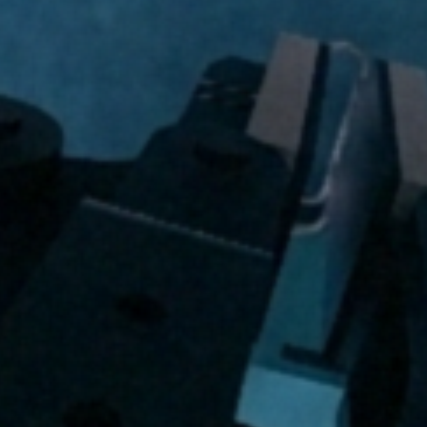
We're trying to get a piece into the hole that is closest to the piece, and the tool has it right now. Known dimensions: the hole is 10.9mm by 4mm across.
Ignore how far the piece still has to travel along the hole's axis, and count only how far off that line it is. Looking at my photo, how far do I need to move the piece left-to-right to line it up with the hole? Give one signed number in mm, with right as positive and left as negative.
+8.2 mm

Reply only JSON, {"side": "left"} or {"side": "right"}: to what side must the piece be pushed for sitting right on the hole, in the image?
{"side": "right"}

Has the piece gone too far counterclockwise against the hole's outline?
Yes

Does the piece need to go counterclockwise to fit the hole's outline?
No

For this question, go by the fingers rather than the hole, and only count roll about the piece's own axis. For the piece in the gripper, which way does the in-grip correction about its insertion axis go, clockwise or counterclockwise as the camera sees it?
clockwise

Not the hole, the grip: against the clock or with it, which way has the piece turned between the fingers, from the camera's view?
against

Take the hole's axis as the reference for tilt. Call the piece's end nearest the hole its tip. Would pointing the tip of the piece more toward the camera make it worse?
Yes

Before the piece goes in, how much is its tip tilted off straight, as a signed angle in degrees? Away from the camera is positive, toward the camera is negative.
-4°
